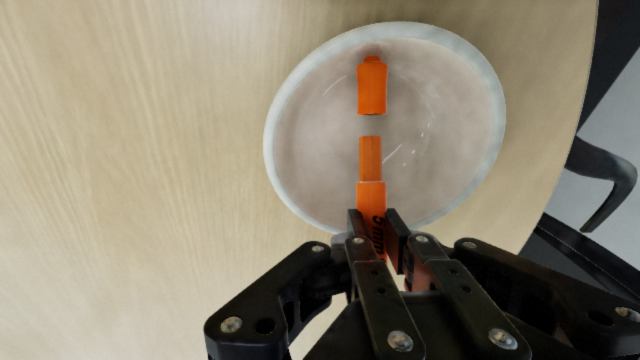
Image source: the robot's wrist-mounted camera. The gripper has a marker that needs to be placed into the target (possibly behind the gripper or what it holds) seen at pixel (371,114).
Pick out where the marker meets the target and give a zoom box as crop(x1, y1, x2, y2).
crop(310, 100, 430, 220)
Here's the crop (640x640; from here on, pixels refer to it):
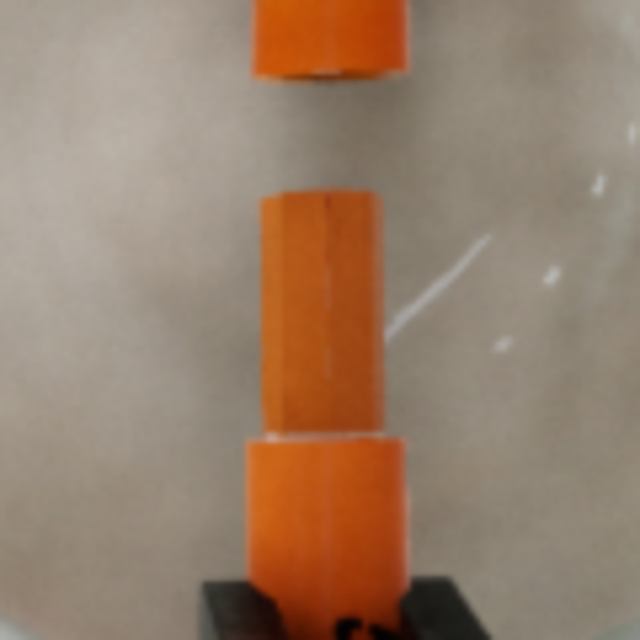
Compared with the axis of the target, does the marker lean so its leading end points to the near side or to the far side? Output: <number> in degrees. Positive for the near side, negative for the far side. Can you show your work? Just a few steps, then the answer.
If it were straight, the marker would be seen about 90° from end-on
It's seen about 82° from end-on
Its back end leans 90 - 82 = 8° to the near side, so its leading end points to the far side
Answer: -8
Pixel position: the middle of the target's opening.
(329, 76)
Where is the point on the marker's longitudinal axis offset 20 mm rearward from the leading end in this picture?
(323, 376)
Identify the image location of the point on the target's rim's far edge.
(329, 81)
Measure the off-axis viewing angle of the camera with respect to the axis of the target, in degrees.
86°
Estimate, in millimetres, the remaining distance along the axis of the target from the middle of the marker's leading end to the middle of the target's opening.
13.5 mm
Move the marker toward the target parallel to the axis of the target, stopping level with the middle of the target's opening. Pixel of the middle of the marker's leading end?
(321, 74)
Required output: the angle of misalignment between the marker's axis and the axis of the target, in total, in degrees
8°
